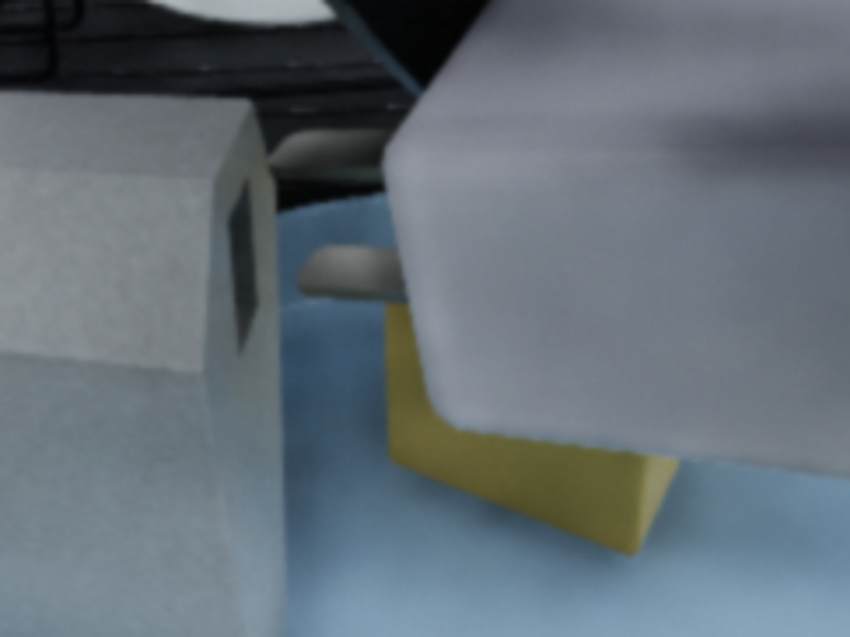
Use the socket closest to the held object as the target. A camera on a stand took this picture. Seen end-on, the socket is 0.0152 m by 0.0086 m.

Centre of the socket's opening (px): [243, 266]
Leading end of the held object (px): [291, 213]
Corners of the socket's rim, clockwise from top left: [248, 174], [257, 306], [239, 359], [227, 221]
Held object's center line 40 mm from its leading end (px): [779, 225]
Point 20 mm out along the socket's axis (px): [464, 283]
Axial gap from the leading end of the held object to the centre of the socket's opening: 4.0 mm
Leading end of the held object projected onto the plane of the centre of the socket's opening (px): [250, 211]
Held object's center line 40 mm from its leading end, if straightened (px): [767, 242]
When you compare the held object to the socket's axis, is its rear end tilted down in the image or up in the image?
Up
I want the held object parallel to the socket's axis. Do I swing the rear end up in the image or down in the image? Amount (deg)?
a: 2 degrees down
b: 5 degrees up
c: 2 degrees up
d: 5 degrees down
a
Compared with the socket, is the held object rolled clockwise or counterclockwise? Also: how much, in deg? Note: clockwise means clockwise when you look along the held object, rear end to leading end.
0 degrees
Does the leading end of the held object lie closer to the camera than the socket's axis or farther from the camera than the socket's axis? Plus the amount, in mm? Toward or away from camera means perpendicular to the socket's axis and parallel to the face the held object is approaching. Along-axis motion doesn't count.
Farther, 1.5 mm
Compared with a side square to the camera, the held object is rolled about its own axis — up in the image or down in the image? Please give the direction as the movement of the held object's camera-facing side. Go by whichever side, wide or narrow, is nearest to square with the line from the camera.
Down
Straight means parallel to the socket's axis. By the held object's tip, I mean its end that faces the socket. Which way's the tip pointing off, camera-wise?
Away from the camera.
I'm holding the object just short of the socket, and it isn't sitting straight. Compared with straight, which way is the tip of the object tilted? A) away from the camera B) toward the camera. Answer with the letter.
A
